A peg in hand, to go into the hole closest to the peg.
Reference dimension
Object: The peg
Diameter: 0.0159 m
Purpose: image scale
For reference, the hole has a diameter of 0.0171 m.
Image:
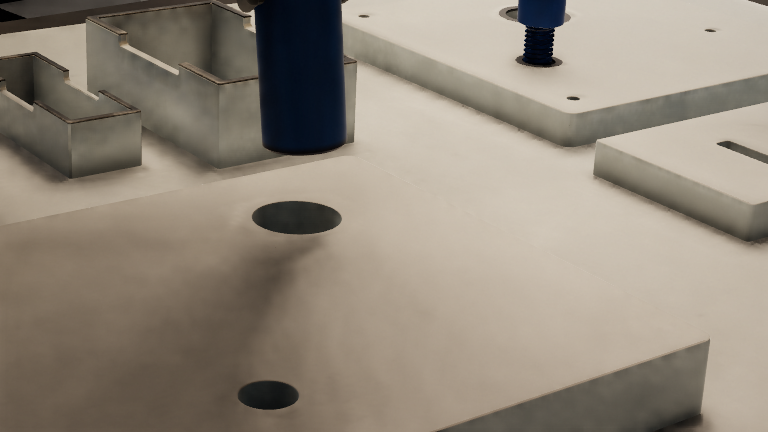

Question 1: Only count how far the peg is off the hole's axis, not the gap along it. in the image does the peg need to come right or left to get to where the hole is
left
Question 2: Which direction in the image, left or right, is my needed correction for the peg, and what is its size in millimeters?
Left, 1.1 mm
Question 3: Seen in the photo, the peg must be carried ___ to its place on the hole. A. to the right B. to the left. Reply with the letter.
B
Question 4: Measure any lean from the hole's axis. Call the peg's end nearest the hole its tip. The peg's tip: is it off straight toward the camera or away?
Toward, by 3.2°.
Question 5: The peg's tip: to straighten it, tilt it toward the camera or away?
Away, by 3.2°.
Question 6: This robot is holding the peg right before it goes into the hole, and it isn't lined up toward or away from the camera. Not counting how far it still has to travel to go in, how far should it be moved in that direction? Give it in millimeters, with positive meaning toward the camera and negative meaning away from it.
-5.1 mm
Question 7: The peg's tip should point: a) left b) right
a
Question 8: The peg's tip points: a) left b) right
b
